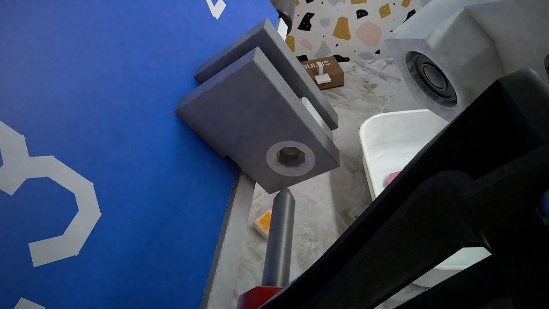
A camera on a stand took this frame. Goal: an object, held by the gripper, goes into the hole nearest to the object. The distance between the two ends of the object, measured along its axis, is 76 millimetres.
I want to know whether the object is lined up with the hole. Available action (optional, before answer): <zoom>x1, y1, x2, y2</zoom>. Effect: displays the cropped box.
<zoom>190, 120, 360, 290</zoom>
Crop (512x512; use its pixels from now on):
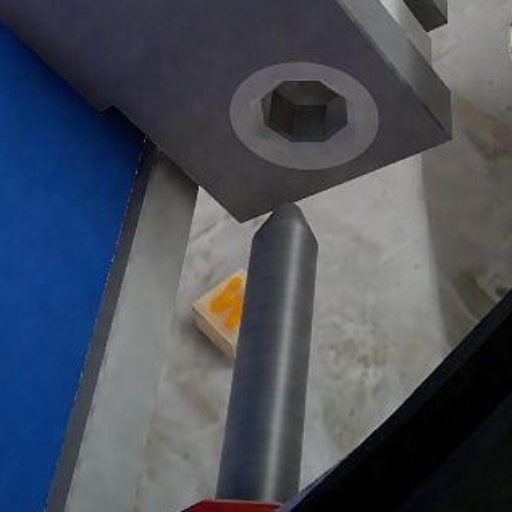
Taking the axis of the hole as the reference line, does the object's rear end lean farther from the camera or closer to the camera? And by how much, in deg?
Closer, 1°
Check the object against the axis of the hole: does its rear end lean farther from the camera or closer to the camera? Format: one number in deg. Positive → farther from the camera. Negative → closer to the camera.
-1
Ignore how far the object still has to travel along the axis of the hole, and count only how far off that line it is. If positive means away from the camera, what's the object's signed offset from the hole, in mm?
+8.0 mm
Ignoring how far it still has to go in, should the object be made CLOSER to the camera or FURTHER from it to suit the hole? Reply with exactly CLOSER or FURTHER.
CLOSER
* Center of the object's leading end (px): (288, 209)
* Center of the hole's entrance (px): (303, 118)
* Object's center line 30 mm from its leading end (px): (260, 467)
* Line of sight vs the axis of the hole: 44°
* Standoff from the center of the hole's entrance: 6.2 mm
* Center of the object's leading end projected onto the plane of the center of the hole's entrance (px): (293, 167)
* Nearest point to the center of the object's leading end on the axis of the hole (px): (298, 160)
